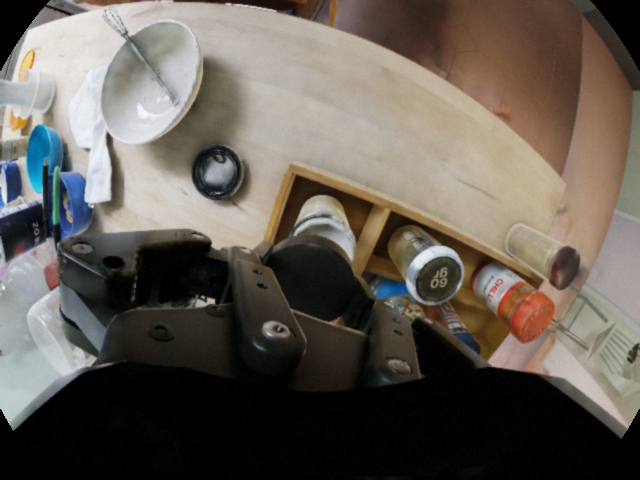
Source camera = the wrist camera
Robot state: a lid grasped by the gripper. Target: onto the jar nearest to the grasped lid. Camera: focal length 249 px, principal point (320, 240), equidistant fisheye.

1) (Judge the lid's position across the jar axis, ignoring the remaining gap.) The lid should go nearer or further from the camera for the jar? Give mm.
Nearer, 1 mm.
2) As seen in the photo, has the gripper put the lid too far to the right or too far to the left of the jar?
It has put it too far to the left.
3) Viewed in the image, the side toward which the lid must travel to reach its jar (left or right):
Right
